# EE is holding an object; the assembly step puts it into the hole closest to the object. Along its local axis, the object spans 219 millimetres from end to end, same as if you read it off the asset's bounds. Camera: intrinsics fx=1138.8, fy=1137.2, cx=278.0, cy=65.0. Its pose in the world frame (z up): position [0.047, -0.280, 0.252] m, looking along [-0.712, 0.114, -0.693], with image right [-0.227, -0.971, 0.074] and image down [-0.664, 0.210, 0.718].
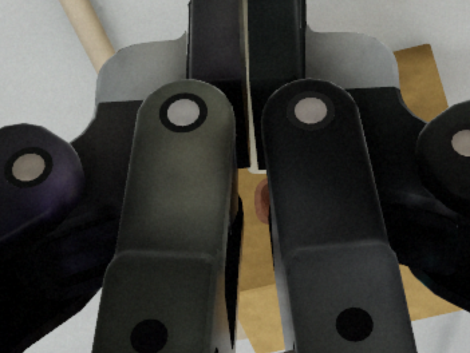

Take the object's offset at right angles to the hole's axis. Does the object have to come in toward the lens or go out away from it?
out
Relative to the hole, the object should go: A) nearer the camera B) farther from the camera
B
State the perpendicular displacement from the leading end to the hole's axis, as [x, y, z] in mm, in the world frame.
[0.0, 0.1, -7.7]
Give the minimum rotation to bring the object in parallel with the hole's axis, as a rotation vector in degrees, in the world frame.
[0, 0, 11]
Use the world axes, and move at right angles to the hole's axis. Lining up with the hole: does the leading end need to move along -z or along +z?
-z
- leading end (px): (262, 162)
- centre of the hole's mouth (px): (284, 197)
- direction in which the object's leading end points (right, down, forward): [0.03, 0.70, 0.72]
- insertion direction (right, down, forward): [0.23, 0.66, 0.71]
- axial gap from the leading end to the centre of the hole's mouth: 22.3 mm
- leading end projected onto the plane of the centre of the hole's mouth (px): (288, 227)
